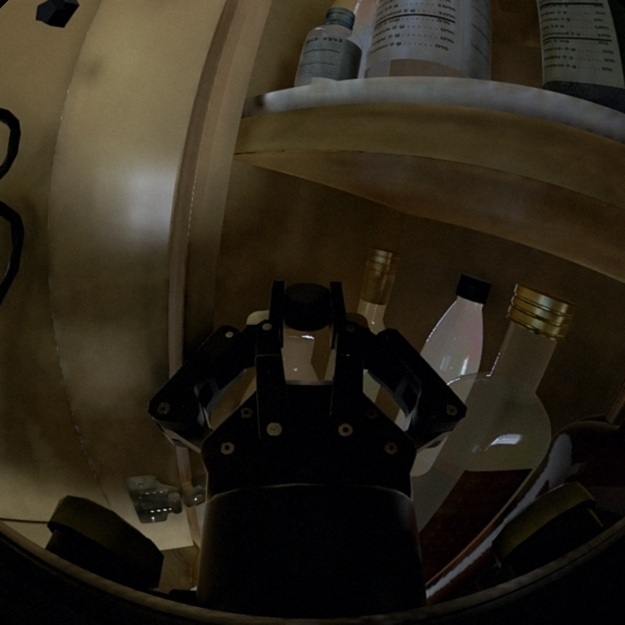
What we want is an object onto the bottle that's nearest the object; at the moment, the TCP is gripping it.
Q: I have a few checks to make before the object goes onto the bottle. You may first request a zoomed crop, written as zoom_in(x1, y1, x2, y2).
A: zoom_in(250, 280, 350, 380)
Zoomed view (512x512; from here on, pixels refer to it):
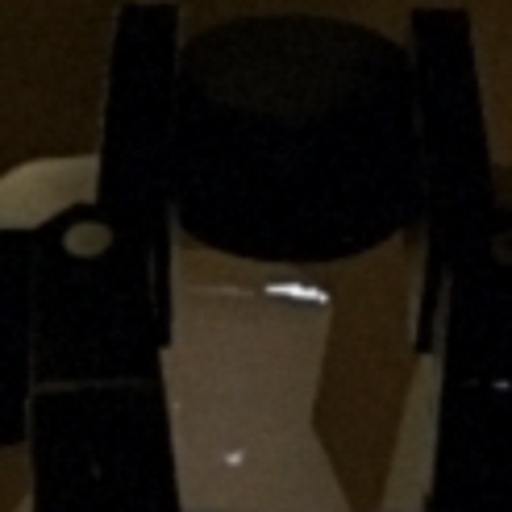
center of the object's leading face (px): (289, 199)
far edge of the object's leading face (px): (295, 142)
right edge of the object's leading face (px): (409, 207)
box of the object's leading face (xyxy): [168, 142, 409, 265]
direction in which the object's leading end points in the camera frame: [-0.04, 0.87, 0.49]
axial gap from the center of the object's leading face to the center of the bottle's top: 13 mm
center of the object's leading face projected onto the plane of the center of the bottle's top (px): (271, 295)

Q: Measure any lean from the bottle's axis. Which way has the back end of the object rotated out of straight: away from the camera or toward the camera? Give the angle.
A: Toward the camera, 10.9°

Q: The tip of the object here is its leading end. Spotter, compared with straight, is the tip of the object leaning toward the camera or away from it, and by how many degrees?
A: Away from the camera, 10.9°

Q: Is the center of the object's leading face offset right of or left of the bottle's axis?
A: right

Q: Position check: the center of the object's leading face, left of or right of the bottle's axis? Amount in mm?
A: right, 5 mm

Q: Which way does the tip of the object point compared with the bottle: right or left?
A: Right

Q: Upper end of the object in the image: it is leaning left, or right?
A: left
